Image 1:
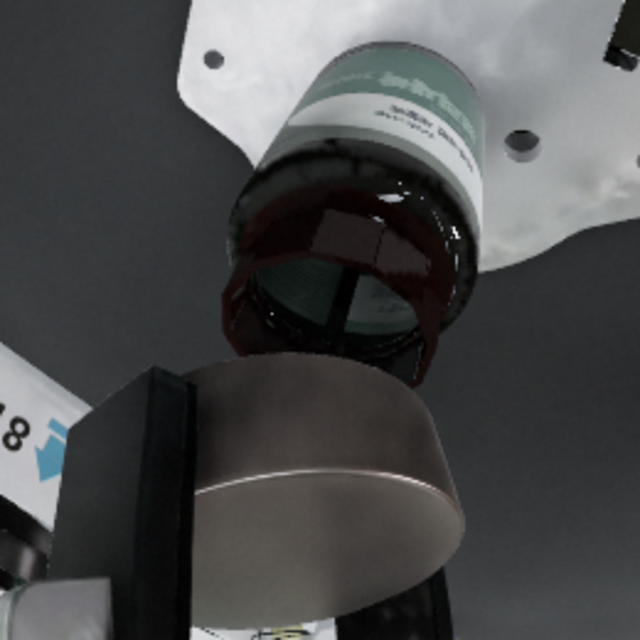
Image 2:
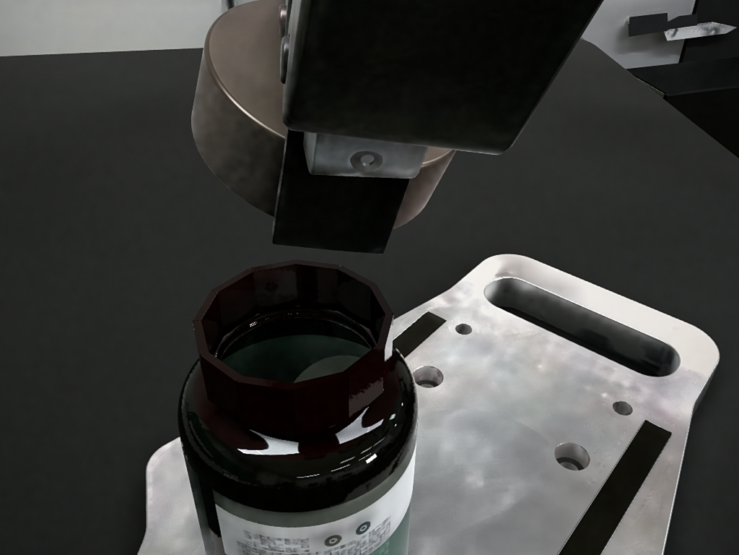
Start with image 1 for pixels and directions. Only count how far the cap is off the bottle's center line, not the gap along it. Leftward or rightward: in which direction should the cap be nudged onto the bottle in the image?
Rightward
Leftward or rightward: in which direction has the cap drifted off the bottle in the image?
Leftward
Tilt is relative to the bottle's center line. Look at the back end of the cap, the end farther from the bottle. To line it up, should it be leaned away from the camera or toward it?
Away
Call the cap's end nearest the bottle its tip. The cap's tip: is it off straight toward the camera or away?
Away, by 6°.
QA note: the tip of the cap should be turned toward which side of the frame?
Right
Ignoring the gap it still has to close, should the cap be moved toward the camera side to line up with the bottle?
No
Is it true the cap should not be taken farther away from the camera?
No
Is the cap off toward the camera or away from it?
toward
